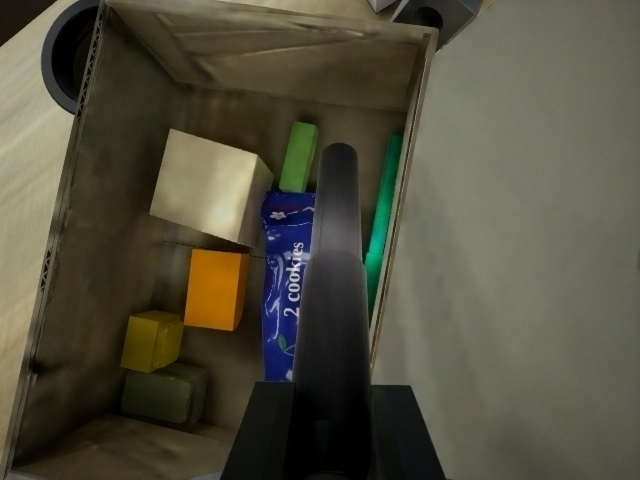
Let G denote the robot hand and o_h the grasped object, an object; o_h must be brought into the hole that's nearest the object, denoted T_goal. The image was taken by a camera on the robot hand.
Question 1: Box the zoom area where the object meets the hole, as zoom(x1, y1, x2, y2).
zoom(180, 0, 510, 330)
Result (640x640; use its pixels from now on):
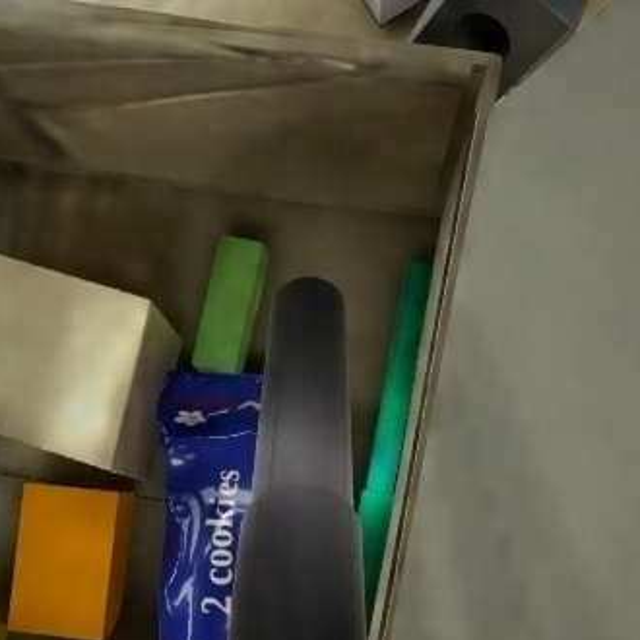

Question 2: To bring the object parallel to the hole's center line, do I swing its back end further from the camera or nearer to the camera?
Further

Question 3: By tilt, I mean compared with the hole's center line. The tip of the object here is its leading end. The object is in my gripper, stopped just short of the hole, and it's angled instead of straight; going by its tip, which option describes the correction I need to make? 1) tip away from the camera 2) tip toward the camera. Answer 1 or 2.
2

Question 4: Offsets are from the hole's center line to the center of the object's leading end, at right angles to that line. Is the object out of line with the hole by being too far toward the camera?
Yes

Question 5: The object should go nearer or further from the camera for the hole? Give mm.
Further, 8 mm.

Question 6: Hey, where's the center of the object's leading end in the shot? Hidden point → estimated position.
[308, 309]

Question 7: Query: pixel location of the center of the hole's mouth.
[478, 43]

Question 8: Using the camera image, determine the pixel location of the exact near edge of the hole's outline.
[493, 17]

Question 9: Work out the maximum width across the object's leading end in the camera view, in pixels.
75 px

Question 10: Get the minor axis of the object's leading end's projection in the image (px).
67 px

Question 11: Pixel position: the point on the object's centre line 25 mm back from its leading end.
[306, 377]

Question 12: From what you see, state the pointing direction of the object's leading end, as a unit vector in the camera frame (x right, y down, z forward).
[0.05, -0.63, 0.78]

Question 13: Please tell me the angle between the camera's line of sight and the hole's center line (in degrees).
38°

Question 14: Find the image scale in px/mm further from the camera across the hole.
3.5

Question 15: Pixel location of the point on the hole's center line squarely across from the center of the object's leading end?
[314, 337]

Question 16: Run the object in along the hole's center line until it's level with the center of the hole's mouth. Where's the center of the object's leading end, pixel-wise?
[479, 10]

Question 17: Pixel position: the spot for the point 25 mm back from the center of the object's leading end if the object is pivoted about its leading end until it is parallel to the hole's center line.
[252, 406]
